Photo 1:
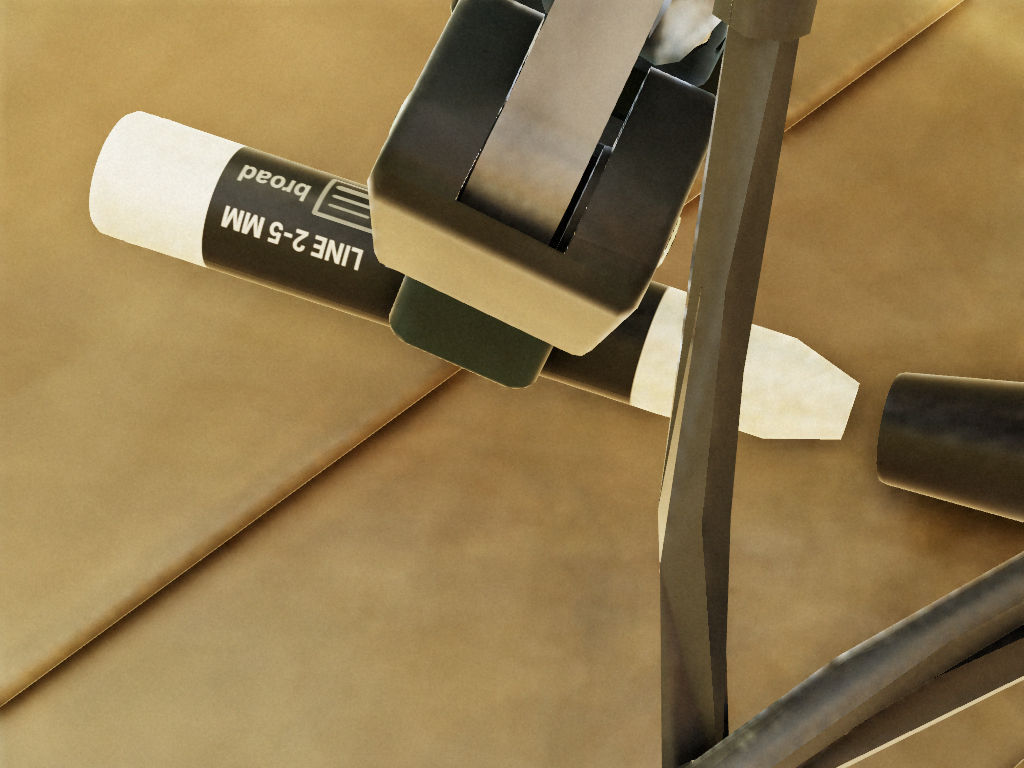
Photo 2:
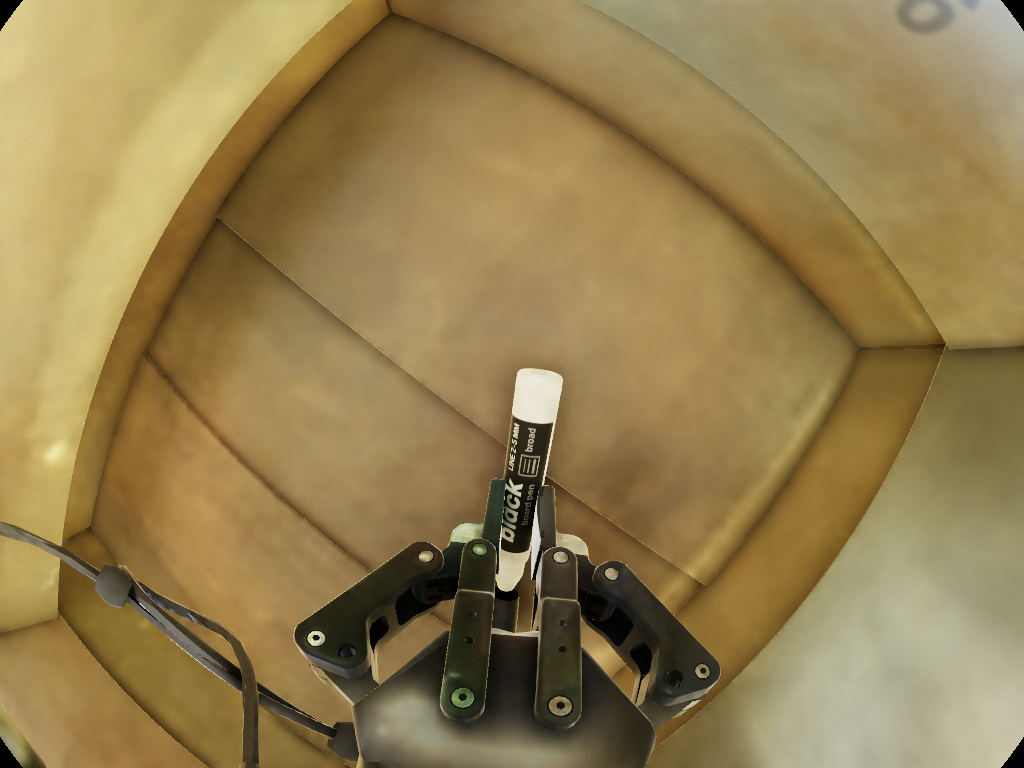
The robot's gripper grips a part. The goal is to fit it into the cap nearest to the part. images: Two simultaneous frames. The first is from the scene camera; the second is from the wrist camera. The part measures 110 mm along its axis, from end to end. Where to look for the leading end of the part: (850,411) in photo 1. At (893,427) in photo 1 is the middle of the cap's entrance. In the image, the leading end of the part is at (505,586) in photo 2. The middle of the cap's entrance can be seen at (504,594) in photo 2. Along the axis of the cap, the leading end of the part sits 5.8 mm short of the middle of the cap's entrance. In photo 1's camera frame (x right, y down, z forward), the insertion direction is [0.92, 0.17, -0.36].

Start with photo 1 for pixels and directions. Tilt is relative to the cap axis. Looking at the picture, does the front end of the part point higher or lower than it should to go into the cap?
lower
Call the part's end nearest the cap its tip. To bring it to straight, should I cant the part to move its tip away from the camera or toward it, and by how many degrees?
Tip toward the camera, 11°
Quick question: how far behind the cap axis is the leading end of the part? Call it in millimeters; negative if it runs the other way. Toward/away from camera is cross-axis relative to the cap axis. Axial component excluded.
-2
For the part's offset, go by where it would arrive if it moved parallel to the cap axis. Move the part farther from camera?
Yes
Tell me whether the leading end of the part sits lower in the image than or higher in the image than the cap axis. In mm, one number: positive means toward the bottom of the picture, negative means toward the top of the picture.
-1
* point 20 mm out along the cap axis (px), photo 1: (751,402)
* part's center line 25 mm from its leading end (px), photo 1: (675,354)
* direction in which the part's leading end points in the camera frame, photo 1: [0.94, 0.31, -0.17]
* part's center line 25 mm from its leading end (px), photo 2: (512,547)
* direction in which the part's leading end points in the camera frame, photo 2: [-0.13, 0.96, 0.25]
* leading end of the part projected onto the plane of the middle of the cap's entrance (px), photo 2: (504,595)
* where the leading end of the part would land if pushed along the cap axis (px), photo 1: (892,418)
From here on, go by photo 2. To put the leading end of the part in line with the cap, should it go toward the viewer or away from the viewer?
away
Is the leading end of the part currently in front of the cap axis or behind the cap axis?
in front
